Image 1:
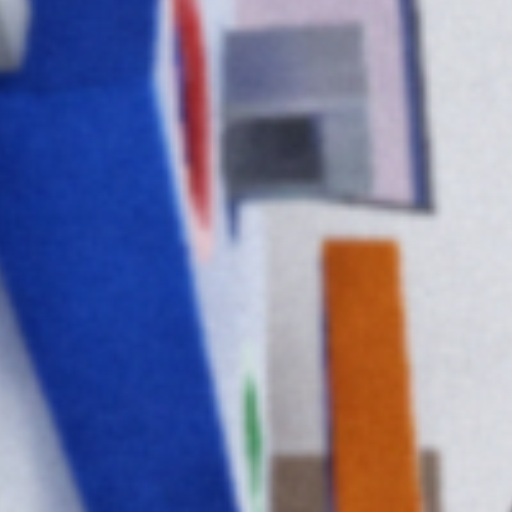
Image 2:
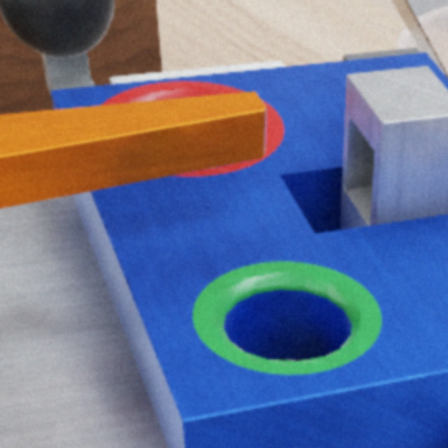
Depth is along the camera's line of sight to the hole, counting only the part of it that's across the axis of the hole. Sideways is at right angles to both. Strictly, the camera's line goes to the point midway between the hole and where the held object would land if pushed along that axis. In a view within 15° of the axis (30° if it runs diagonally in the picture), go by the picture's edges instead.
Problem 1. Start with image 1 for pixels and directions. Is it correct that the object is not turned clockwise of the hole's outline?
No
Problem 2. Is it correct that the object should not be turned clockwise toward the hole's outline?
Yes
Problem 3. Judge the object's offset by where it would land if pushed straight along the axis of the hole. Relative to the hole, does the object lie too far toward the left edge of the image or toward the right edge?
It lies too far toward the right edge.
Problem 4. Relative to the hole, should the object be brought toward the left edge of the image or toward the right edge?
It should be brought toward the left edge.
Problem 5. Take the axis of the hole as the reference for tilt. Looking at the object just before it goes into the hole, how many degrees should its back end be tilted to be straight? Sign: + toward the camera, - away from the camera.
+7°
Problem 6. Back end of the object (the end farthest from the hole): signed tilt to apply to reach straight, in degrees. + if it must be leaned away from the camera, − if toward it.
-7°
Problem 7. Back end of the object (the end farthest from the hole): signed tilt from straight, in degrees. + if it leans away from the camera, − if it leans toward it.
7°
